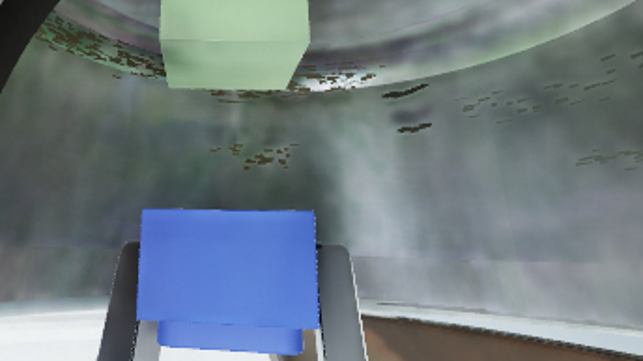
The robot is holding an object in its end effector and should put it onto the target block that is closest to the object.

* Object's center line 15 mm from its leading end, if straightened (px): x=236, y=289
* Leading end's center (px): x=235, y=212
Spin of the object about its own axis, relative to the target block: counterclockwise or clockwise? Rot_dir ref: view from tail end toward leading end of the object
Counterclockwise
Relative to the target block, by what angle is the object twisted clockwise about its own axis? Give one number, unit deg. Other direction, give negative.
-11
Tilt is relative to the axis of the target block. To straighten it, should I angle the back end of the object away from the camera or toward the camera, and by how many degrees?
Toward the camera, 3 degrees
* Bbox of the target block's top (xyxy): [158, 39, 311, 91]
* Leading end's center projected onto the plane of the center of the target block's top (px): x=233, y=65
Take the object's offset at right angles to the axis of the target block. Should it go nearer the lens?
No
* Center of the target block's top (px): x=230, y=68
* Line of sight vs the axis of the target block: 68°
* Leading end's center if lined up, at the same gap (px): x=232, y=213
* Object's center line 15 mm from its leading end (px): x=235, y=288
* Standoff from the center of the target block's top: 33.6 mm
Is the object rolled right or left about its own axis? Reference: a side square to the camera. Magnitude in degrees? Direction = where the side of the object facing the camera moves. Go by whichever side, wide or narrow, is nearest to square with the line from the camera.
7° left
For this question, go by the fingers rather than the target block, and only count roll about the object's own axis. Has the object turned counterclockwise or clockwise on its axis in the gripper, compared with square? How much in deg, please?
2° counterclockwise
